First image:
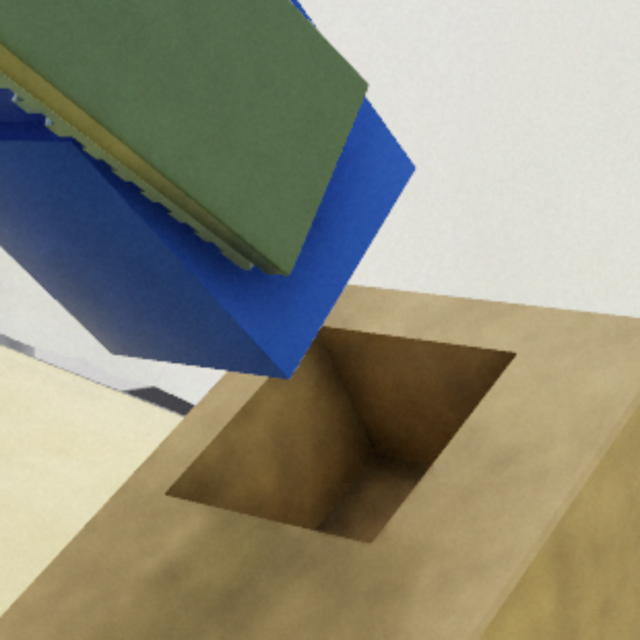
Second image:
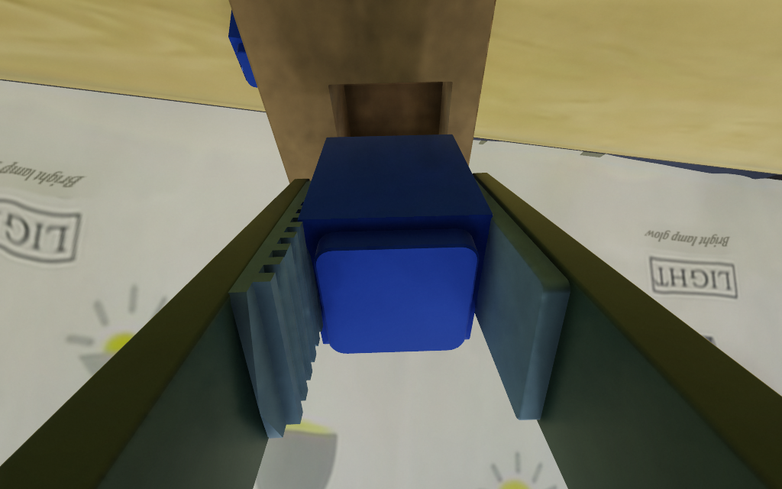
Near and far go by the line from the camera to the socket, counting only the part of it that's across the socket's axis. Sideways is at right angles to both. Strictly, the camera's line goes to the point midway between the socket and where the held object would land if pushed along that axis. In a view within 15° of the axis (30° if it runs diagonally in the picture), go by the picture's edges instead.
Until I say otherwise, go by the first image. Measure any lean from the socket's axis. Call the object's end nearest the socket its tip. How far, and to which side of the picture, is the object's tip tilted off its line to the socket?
12.5° to the right
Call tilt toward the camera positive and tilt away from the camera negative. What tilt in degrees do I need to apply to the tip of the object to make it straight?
+5.6°
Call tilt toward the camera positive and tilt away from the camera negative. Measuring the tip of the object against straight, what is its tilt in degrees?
-5.6°
